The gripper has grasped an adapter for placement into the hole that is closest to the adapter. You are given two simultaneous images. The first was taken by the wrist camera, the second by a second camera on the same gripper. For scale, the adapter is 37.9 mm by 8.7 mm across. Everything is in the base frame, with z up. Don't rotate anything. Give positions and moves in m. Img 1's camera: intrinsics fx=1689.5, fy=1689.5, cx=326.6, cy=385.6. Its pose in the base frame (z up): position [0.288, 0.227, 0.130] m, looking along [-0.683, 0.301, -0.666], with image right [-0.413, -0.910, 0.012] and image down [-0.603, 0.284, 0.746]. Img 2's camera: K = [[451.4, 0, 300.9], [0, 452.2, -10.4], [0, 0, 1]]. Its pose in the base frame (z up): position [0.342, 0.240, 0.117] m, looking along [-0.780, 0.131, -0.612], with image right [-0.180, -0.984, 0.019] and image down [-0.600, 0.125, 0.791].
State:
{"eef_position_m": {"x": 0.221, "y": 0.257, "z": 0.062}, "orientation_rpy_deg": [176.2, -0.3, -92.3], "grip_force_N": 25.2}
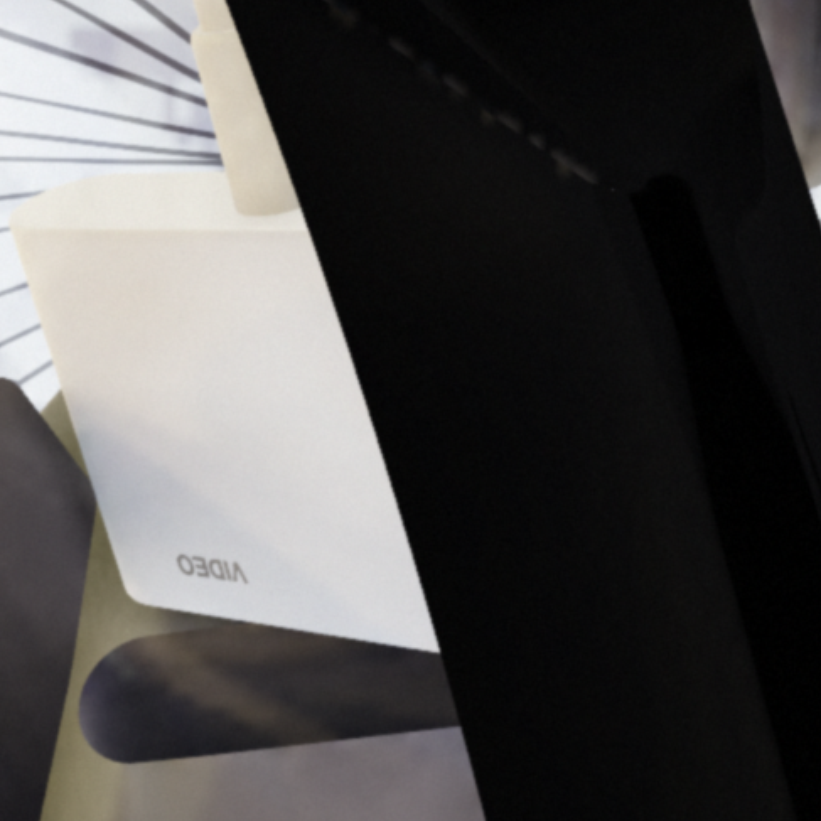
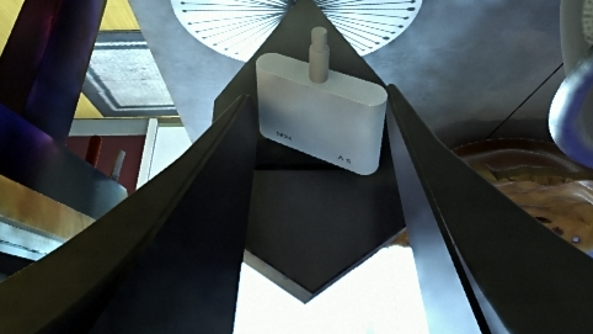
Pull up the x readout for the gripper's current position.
0.221 m
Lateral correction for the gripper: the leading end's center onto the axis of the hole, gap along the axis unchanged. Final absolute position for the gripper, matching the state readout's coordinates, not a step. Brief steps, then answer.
Now at {"x": 0.221, "y": 0.257, "z": 0.062}
Move by {"x": 0.000, "y": 0.002, "z": 0.001}
x: 0.221 + 0.000 = 0.221
y: 0.257 + 0.002 = 0.259
z: 0.062 + 0.001 = 0.063
So: {"x": 0.221, "y": 0.259, "z": 0.063}
